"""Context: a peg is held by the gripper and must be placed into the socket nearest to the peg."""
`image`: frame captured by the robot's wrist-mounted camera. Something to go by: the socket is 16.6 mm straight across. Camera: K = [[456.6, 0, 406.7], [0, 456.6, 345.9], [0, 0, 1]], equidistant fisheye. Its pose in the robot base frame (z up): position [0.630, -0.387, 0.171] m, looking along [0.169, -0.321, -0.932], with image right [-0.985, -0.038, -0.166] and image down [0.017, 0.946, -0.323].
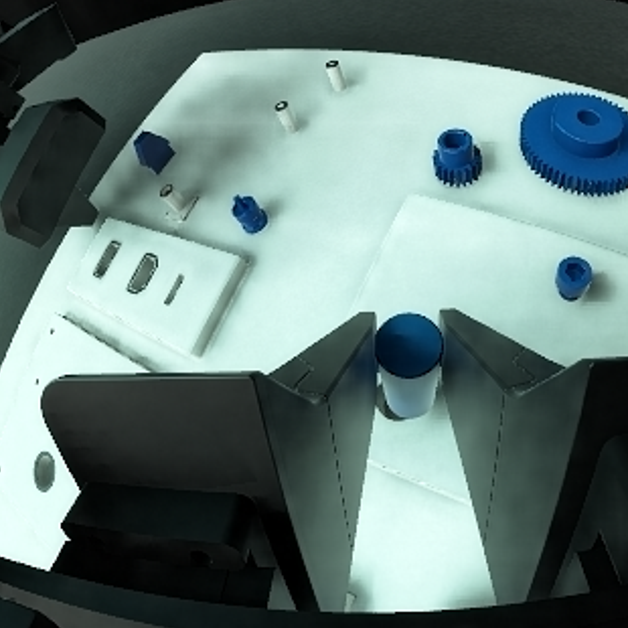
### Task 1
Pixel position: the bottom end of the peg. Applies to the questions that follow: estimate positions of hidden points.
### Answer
(410, 395)
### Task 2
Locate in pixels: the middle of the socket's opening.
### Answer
(399, 396)
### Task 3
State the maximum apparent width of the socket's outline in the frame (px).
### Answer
49 px
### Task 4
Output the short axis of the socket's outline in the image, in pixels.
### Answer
46 px
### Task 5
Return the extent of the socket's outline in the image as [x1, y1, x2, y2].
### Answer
[375, 373, 423, 420]
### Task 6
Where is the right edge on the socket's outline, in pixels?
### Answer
(423, 395)
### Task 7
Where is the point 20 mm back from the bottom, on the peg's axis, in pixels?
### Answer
(409, 378)
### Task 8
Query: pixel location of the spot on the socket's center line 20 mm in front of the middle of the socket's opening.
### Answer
(387, 382)
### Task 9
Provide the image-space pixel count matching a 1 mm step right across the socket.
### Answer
2.9
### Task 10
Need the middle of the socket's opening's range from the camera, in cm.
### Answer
15.7 cm
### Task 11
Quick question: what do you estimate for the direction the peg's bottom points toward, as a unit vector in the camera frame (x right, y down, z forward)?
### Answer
[0.01, 0.33, 0.94]
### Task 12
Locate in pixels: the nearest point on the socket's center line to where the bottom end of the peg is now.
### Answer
(394, 391)
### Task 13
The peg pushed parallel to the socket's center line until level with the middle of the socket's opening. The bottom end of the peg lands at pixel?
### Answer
(414, 400)
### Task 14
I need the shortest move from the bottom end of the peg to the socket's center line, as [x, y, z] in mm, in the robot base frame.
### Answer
[5.2, -1.3, 0.0]
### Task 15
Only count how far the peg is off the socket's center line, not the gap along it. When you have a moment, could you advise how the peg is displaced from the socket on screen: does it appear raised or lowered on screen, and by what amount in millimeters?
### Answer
Lowered, 2 mm
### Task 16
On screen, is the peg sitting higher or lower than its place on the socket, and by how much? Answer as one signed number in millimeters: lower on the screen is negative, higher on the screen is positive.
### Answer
-2 mm
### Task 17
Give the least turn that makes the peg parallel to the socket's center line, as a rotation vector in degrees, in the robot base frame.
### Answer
[-1, 9, 0]
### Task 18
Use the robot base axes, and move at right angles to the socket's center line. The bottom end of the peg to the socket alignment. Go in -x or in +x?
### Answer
+x
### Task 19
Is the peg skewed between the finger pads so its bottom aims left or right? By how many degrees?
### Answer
Right, 1°
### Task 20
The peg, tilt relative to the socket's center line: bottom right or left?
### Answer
Left
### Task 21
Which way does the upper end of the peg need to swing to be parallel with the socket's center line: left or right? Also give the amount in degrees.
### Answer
Left, 9°
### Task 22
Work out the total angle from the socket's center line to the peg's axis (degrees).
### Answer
9°
